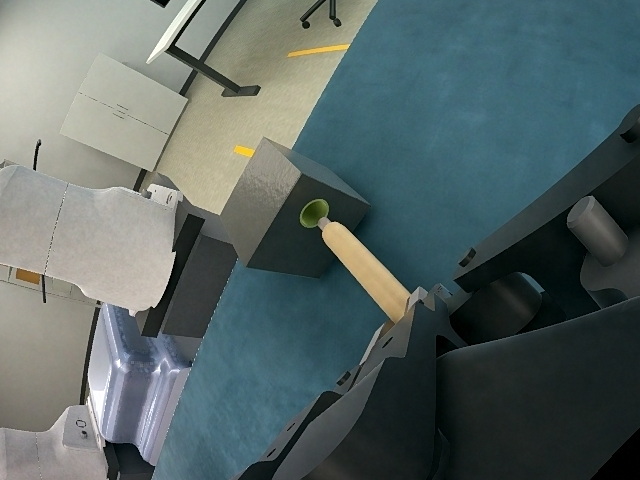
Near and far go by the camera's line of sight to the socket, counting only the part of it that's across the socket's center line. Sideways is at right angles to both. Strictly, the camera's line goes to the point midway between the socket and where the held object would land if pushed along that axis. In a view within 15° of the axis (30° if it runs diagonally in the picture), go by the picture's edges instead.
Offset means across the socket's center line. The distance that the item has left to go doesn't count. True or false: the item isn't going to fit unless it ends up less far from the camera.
False
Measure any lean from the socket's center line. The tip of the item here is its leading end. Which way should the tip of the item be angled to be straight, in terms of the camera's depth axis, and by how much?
Away from the camera, 4°
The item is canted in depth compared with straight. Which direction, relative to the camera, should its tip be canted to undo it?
Away from the camera
